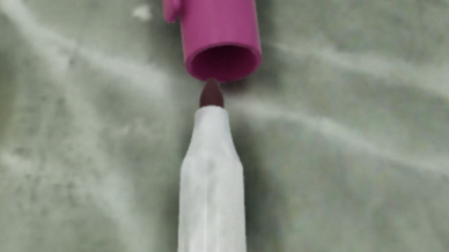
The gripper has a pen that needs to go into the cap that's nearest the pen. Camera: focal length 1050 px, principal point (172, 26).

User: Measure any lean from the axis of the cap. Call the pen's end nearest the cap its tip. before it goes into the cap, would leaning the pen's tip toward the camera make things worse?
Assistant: no
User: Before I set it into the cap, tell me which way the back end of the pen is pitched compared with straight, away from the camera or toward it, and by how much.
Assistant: Toward the camera by 4°
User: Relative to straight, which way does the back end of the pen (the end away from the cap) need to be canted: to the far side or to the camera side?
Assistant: Far side
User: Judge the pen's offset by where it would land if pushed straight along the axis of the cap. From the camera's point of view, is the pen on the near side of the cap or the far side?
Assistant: The near side.
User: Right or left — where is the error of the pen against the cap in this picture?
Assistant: Left
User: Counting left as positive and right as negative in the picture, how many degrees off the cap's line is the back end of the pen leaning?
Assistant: 5°
